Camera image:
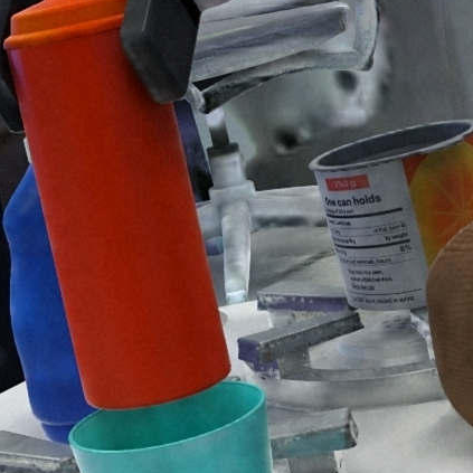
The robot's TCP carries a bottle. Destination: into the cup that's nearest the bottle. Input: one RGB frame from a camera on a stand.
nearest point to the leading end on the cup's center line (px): [160, 386]
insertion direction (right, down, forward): [0.20, 0.94, 0.26]
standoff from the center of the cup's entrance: 7.2 mm

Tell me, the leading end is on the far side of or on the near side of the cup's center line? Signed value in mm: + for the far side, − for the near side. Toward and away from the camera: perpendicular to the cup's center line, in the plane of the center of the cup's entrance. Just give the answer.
-0.1
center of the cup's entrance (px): [166, 414]
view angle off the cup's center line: 73.6°
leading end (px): [159, 386]
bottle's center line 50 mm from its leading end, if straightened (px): [112, 183]
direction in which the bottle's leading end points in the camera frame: [0.20, 0.95, 0.24]
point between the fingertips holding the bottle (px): [77, 91]
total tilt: 1.2°
